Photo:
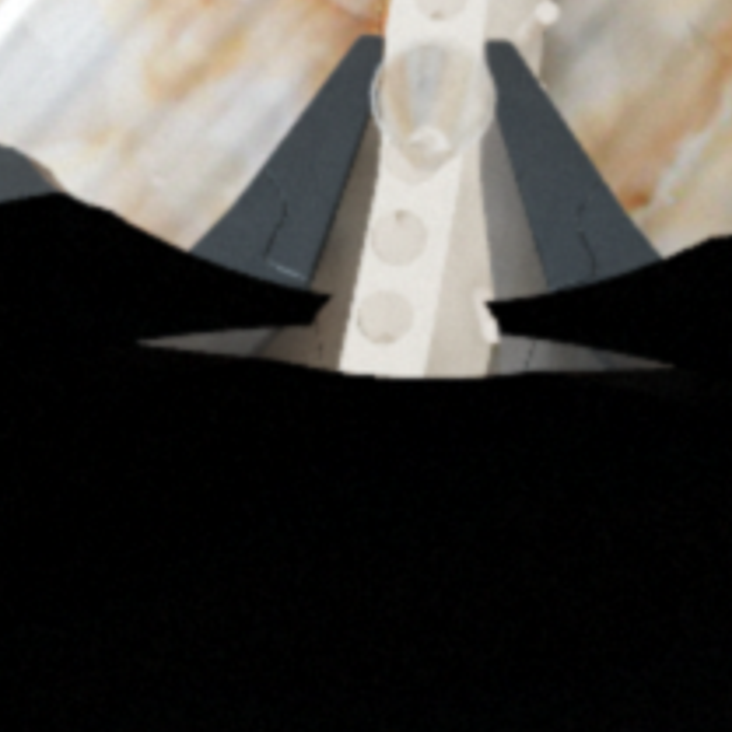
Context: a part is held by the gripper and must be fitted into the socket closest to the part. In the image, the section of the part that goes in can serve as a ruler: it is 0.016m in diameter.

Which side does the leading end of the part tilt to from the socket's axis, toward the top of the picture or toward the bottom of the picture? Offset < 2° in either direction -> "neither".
down
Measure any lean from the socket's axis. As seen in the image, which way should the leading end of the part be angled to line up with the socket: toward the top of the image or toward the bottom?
top
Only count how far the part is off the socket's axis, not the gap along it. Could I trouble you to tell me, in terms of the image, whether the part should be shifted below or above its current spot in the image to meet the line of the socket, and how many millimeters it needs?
Below, 2.8 mm
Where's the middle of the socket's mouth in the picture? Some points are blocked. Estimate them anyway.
(414, 156)
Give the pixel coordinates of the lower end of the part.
(426, 148)
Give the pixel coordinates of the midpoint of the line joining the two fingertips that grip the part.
(424, 61)
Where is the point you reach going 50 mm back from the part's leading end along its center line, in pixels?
(427, 141)
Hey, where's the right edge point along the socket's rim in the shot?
(443, 156)
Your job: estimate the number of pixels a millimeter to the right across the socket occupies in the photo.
2.9
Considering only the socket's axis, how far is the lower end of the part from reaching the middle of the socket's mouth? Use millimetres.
Unclear when looking along the axis: roughly 0 to 7 mm. A side view would help.
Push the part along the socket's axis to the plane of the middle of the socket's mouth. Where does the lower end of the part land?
(426, 148)
